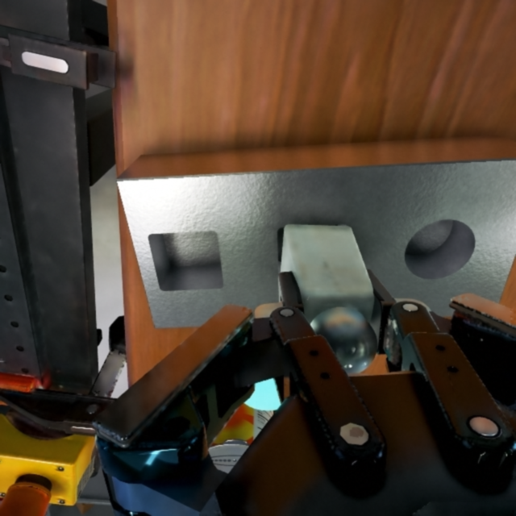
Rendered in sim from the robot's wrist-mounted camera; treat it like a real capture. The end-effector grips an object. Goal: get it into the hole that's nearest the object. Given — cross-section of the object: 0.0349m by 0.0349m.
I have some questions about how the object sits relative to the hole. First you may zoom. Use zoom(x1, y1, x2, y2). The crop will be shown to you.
zoom(160, 170, 410, 420)
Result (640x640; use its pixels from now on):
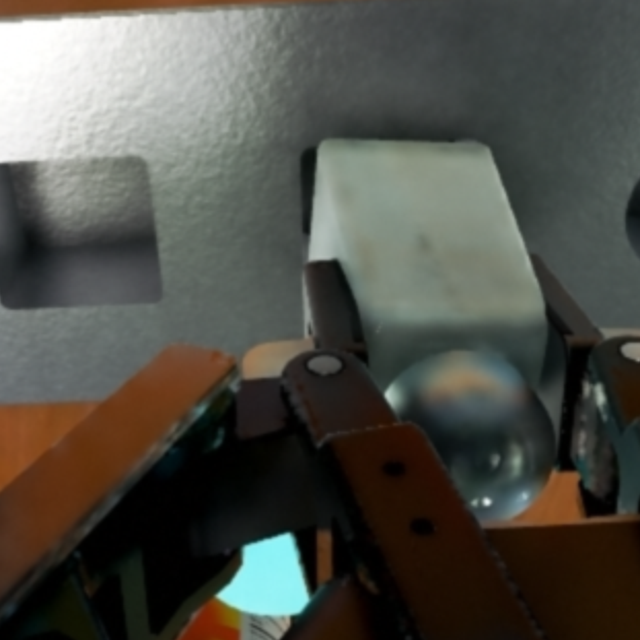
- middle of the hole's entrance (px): (389, 221)
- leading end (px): (394, 214)
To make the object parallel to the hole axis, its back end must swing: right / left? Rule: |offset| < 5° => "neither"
neither
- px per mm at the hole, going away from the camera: 4.0
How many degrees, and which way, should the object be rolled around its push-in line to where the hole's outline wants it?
6° counterclockwise.
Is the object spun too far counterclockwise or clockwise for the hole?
Clockwise
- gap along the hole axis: 2.7 mm
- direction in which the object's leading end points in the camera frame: [-0.02, -0.50, 0.86]
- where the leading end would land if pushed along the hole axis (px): (392, 208)
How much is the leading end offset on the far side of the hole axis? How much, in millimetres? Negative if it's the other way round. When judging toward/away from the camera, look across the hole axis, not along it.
-3.0
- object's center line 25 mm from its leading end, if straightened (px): (411, 281)
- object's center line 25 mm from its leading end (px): (414, 280)
